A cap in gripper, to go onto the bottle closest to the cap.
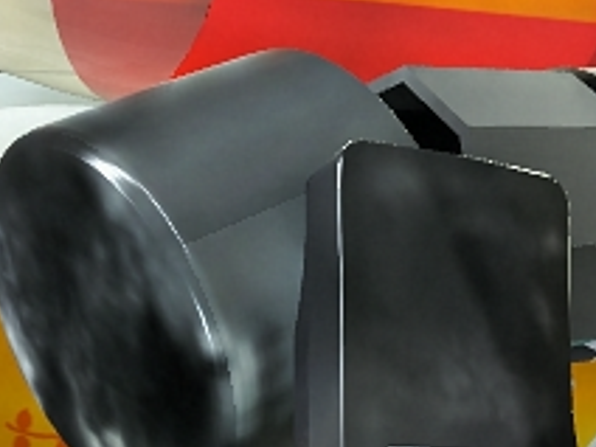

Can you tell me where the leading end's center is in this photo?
[330, 225]
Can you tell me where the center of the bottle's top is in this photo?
[390, 220]
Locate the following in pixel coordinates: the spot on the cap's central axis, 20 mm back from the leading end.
[141, 312]
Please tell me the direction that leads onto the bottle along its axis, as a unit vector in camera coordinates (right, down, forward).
[0.75, 0.05, 0.66]
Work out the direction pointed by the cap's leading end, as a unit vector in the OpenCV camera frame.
[0.66, -0.26, 0.71]
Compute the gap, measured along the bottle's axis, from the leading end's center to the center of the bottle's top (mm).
6.4 mm
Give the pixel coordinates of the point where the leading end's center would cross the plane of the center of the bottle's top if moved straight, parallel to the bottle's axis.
[388, 222]
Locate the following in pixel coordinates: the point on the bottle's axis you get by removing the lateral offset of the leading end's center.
[332, 222]
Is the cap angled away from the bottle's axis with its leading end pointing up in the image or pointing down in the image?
up
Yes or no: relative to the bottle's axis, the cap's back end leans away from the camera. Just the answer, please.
no
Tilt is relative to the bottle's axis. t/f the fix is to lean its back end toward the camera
false
